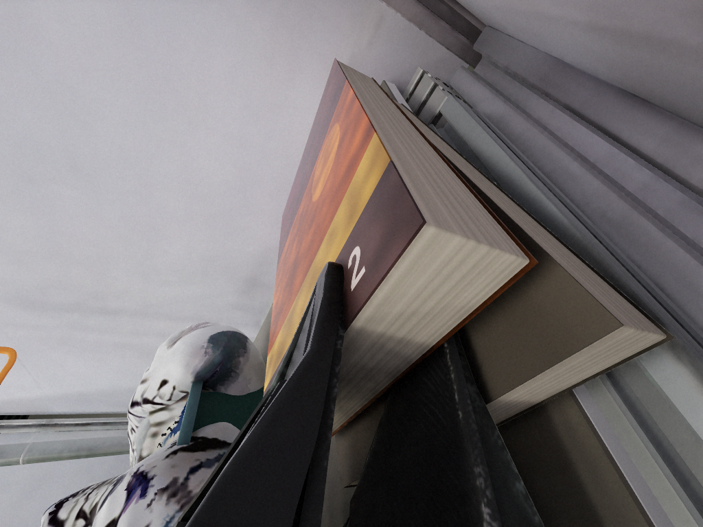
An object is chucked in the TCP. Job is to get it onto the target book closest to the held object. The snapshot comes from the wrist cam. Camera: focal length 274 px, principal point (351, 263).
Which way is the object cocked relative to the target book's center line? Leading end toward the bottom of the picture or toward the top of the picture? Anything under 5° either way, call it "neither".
neither

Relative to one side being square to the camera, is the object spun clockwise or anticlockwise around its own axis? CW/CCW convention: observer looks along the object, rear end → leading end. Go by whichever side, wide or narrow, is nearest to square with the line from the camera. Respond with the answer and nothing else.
Clockwise

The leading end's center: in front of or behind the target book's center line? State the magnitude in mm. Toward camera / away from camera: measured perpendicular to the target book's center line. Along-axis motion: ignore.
5.2 mm behind

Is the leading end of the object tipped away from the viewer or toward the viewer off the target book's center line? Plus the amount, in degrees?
3° toward

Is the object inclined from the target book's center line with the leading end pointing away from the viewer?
No

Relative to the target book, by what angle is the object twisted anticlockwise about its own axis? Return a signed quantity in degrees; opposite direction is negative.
-1

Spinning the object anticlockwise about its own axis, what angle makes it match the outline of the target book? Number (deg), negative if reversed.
1
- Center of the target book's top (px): (361, 244)
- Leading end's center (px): (349, 230)
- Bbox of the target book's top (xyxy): [311, 87, 625, 491]
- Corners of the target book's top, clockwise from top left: (374, 87), (625, 325), (340, 491), (311, 228)
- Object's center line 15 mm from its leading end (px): (325, 223)
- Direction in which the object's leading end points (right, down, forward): [0.90, 0.22, 0.37]
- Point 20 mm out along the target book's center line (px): (329, 235)
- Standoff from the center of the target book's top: 7.0 mm
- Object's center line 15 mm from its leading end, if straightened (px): (326, 224)
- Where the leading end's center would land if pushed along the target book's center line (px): (360, 233)
